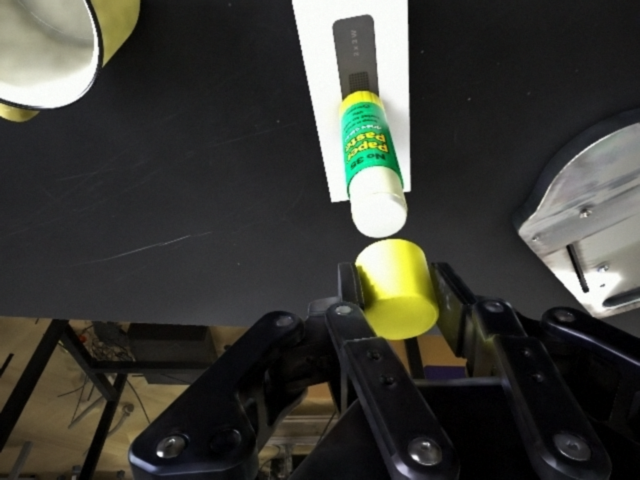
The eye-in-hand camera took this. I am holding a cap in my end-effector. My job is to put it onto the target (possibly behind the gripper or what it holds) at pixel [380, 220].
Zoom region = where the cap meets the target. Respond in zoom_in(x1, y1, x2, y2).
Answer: zoom_in(320, 150, 500, 330)
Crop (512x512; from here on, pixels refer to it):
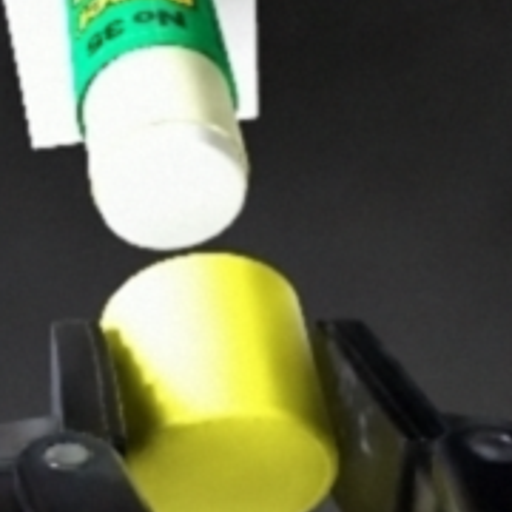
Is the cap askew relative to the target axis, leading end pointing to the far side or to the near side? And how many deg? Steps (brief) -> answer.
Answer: Leading end at (199, 324)
20 mm back along its center line: (218, 428)
If it were straight, that would be at (218, 430)
The difference has a component of 2.2 px to the near side
At about 4.21 px/mm, that's 2.2 / 4.21 = 0.5 mm
Its rear end leans asin(0.5 / 20) = 1° that way, so its leading end points to the far side
Answer: Far side, 1°
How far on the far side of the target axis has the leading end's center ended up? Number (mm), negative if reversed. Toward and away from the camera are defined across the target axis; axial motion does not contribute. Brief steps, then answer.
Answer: Leading end at (199, 324), target at (173, 199)
Gap along the axis ≈ 27.0 mm
Pushed straight on, it lands at (177, 206)
Its miss has a component of 7.1 px to the far side
Scale that way ≈ 4.31 px/mm
Offset = 7.1 / 4.31 = 1.6 mm
Answer: 1.6
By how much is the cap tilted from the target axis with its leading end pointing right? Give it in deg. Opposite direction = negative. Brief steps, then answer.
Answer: Leading end at (199, 324)
20 mm back along its center line: (218, 428)
If it were straight, that would be at (218, 430)
The difference has a component of 0.3 px left
At about 7.2 px/mm, that's 0.3 / 7.2 = 0.0 mm
Its rear end leans asin(0.0 / 20) = 0° that way
Answer: 0
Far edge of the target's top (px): (182, 250)
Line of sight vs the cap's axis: 48°
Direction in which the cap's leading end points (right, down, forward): [0.00, -0.69, 0.73]
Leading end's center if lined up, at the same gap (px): (194, 318)
